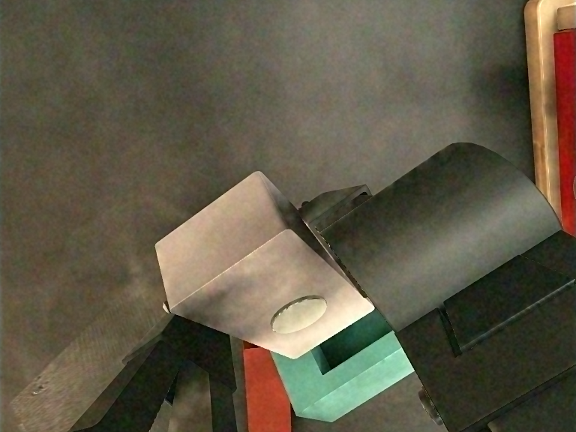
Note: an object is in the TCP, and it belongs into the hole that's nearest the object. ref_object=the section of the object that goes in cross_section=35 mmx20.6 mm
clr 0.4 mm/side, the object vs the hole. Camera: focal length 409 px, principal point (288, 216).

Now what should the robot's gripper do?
Shift the object 2 mm to the right and 2 mm toward the bottom of the picture. Then push it straight in.
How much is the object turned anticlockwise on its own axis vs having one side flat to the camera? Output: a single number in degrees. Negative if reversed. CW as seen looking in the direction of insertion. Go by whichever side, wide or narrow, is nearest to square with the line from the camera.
-26.9
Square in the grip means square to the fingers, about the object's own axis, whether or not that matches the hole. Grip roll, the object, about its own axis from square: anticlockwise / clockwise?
Clockwise
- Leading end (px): (322, 310)
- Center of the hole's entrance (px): (346, 328)
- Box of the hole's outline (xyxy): [300, 283, 398, 375]
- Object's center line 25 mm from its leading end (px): (292, 290)
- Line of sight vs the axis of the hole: 23.3°
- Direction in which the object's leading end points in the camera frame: [0.45, 0.44, 0.78]
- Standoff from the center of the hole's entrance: 22 mm
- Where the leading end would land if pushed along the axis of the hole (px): (342, 325)
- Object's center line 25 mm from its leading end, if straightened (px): (293, 289)
